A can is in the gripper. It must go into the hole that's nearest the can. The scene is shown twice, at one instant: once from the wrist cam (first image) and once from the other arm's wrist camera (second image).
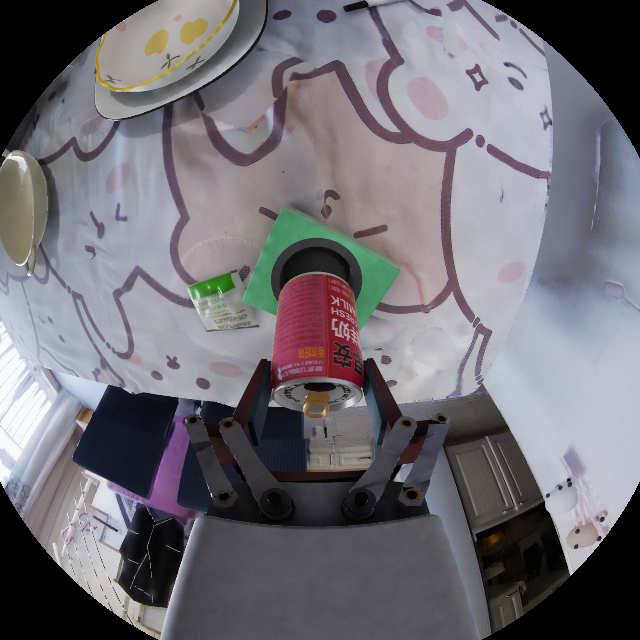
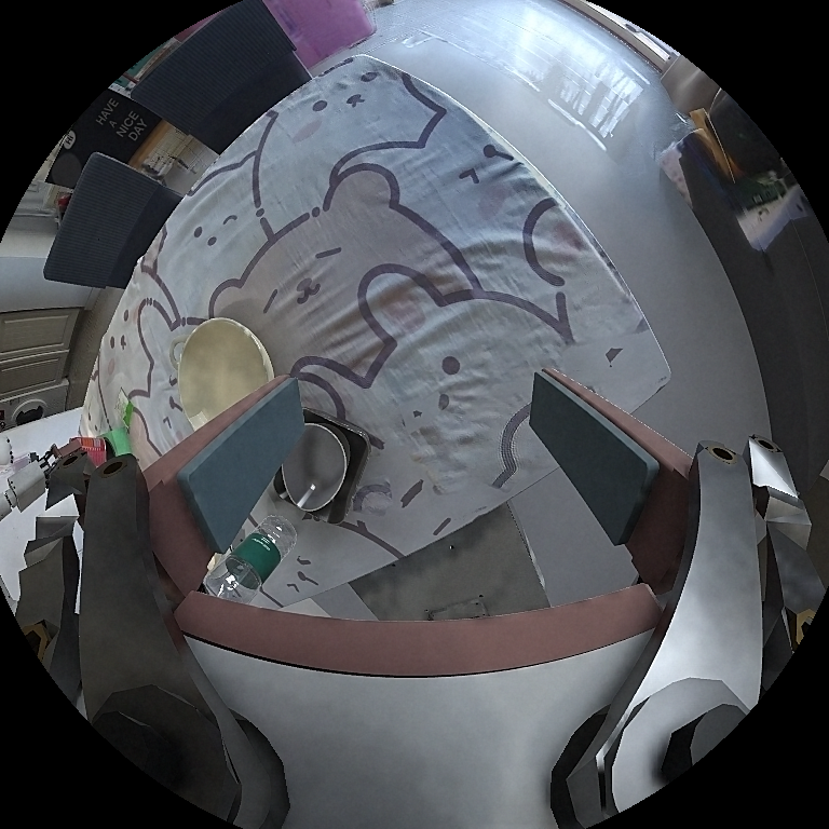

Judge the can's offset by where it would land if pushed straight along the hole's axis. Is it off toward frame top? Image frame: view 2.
Yes
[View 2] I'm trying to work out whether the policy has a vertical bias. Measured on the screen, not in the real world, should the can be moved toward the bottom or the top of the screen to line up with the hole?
Bottom
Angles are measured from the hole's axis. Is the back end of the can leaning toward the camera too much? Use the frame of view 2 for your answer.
No
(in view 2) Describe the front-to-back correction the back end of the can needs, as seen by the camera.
Leaning toward the camera
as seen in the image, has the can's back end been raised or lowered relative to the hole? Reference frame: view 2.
it's been raised.
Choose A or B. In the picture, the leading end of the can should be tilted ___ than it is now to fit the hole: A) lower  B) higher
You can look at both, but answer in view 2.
B
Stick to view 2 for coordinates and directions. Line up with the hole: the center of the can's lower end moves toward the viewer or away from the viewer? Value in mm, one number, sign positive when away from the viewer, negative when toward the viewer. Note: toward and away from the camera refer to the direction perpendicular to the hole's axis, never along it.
-4.2
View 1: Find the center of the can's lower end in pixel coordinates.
(316, 299)
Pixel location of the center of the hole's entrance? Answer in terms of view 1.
(316, 282)
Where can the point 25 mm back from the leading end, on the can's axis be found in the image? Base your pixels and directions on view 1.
(316, 322)
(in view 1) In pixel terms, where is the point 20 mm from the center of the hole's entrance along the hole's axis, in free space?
(316, 292)
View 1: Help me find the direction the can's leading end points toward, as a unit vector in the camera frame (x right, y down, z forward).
[-0.01, -0.78, 0.62]
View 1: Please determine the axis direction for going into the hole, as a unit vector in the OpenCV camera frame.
[-0.02, -0.52, 0.86]
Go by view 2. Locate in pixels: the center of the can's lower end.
(103, 452)
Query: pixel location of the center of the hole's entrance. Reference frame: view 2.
(109, 454)
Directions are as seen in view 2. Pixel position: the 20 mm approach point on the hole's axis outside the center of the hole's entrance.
(102, 457)
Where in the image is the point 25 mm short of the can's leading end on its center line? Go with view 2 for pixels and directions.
(94, 452)
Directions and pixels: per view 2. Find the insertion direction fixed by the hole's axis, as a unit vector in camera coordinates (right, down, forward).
[0.14, -0.23, 0.96]
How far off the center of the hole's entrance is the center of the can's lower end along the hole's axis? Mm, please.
12.6 mm
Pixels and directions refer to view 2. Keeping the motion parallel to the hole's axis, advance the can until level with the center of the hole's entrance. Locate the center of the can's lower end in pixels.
(107, 450)
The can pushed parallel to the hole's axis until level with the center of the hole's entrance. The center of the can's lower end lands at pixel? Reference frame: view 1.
(316, 293)
